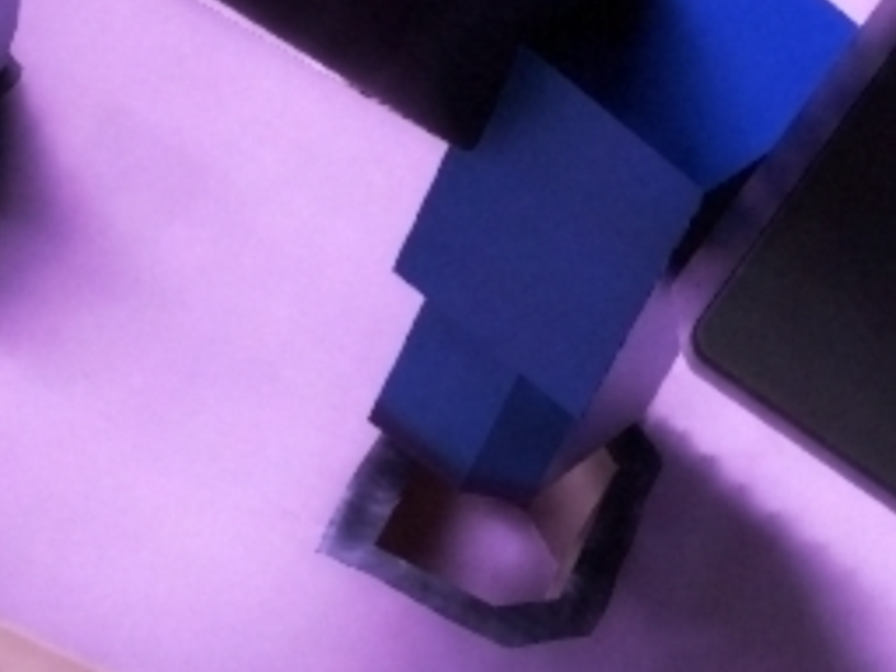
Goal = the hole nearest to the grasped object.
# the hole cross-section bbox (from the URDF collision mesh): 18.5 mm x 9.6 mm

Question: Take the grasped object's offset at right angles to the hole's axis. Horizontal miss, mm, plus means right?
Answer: -1 mm
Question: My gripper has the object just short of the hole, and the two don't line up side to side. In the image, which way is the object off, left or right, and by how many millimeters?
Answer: Left, 1 mm
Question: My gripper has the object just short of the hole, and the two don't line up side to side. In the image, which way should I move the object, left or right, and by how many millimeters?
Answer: Right, 1 mm
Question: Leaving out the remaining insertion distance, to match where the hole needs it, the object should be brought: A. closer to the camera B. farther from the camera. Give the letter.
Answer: A
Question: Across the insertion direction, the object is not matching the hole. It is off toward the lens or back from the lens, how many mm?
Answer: Back from the lens, 3 mm.
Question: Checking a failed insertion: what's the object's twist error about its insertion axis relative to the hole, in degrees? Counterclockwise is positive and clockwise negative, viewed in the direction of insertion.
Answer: -17°
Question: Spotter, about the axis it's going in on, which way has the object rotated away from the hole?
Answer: Clockwise
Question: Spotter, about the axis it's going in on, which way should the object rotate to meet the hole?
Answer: Counterclockwise
